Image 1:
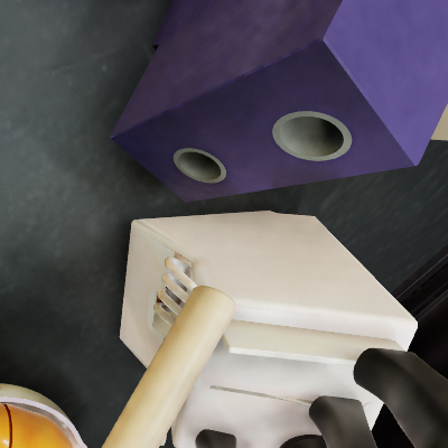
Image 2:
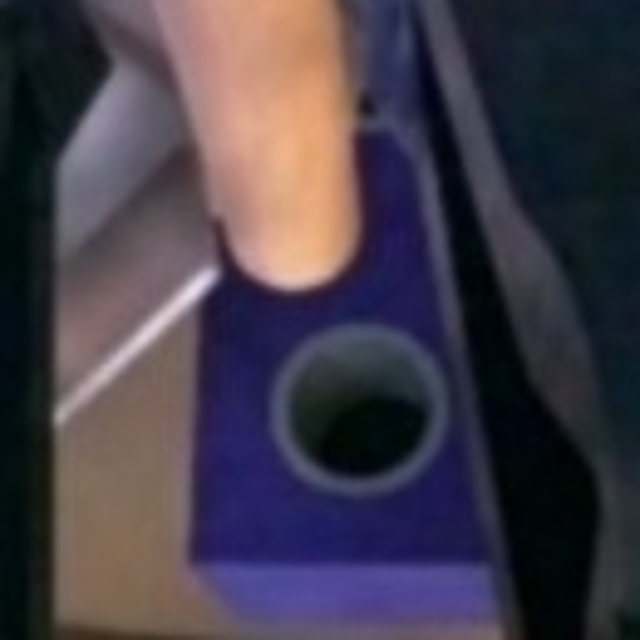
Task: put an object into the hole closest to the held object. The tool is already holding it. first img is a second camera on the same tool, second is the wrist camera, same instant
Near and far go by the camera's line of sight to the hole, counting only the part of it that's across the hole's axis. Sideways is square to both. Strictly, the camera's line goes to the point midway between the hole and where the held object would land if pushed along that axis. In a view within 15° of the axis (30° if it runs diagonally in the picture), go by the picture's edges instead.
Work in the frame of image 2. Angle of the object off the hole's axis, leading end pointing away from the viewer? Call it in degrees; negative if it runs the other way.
+2
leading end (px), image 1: (216, 295)
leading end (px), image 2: (294, 227)
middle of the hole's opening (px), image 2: (359, 408)
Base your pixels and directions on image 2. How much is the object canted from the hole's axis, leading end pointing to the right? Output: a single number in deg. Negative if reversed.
-3
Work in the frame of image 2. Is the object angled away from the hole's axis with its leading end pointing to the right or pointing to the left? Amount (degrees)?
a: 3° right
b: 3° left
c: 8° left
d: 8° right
b
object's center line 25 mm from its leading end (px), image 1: (178, 363)
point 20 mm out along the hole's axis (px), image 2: (341, 370)
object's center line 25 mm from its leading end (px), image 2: (276, 154)
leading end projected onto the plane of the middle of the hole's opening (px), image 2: (351, 356)
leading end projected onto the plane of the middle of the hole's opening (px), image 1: (292, 144)
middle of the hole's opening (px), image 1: (310, 137)
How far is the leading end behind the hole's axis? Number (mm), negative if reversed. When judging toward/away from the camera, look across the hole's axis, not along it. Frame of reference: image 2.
+6.8
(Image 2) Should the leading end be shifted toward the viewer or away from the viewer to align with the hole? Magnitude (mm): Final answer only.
6.8 mm toward
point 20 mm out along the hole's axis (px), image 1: (282, 192)
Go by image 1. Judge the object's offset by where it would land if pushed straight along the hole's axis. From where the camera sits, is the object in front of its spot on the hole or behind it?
behind
